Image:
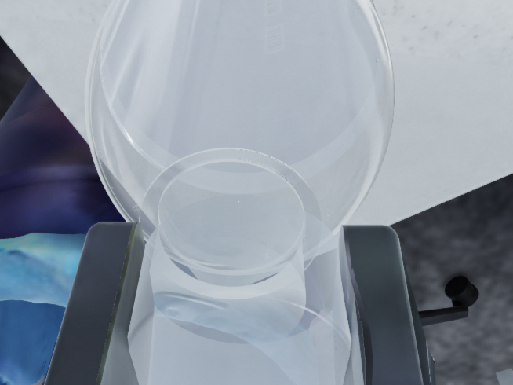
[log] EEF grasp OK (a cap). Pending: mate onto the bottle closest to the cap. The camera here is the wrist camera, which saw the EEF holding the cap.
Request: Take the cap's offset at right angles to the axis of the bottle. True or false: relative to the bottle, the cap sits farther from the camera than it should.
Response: False
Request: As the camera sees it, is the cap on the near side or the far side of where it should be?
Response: the near side
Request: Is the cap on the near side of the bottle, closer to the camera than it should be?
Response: Yes
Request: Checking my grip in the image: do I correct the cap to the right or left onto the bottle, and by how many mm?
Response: Left, 2 mm
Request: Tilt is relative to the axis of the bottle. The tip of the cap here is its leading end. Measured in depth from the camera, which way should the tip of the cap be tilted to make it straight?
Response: Away from the camera
